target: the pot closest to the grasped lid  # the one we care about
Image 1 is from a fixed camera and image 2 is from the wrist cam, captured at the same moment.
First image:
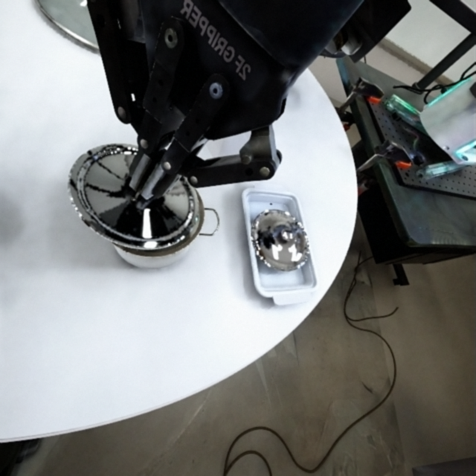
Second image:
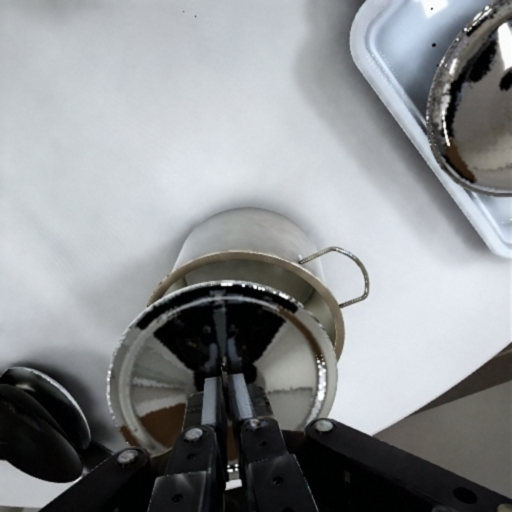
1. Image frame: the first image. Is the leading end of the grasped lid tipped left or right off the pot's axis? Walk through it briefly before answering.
Leading end at [143, 194]
10 mm back along its center line: [146, 187]
If it were straight, that would be at [142, 187]
The difference has a component of 3.4 px right
At about 1.35 px/mm, that's 3.4 / 1.35 = 2.5 mm
Its back end leans asin(2.5 / 10) = 14° that way, so its leading end points left
So: left

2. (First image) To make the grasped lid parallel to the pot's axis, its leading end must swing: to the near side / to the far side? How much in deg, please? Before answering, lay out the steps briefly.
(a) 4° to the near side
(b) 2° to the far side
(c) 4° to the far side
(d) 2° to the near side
Leading end at [143, 194]
10 mm back along its center line: [146, 187]
If it were straight, that would be at [142, 187]
The difference has a component of 0.3 px to the far side
At about 1.06 px/mm, that's 0.3 / 1.06 = 0.3 mm
Its back end leans asin(0.3 / 10) = 2° that way, so its leading end points to the near side
So: b

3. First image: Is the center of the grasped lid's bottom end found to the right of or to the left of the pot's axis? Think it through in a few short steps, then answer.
Leading end at [143, 194], pot at [154, 208]
Gap along the axis ≈ 23.6 mm
Pushed straight on, it lands at [144, 207]
Its miss has a component of 10.1 px left
Scale that way ≈ 1.14 px/mm
Offset = 10.1 / 1.14 = 8.9 mm
So: left
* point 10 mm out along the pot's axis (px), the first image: [154, 202]
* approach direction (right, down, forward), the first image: [-0.34, 0.36, 0.87]
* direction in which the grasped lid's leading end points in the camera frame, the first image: [-0.56, 0.38, 0.73]
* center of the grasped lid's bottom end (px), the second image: [226, 386]
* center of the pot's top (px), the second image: [243, 340]
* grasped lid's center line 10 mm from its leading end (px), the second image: [227, 401]
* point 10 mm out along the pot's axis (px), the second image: [242, 354]
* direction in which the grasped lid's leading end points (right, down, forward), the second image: [-0.12, -0.28, 0.95]
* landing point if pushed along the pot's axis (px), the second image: [230, 349]
